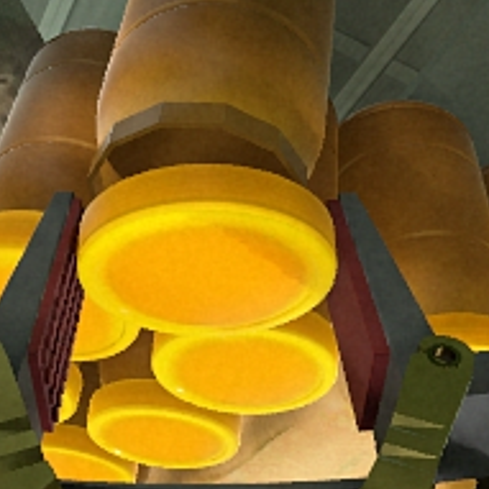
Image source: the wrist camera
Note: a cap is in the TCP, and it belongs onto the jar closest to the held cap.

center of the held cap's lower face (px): [206, 243]
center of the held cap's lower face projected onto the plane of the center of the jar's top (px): [209, 218]
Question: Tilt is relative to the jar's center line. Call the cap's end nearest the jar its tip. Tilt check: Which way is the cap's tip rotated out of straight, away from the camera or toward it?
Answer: The tip is rotated 6° toward the camera.
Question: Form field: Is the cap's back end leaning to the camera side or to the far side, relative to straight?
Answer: The back end leans 6° to the far side.
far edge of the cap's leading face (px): [197, 301]
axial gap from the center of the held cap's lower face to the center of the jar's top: 8 mm
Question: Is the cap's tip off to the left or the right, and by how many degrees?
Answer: The left, 5°
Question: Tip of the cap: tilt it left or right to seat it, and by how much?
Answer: Right by 5°
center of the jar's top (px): [196, 204]
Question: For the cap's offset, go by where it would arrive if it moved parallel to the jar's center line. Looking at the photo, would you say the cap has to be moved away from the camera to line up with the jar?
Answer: No
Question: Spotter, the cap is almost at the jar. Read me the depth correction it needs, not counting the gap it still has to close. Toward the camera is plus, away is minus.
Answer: +4 mm
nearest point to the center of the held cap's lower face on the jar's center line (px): [193, 229]
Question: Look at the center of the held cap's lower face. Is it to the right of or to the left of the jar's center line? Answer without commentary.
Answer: right
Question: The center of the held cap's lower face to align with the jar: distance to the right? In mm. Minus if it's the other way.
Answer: -3
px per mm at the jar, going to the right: 4.3
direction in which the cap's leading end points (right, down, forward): [-0.02, -0.73, 0.69]
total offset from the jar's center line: 6 mm
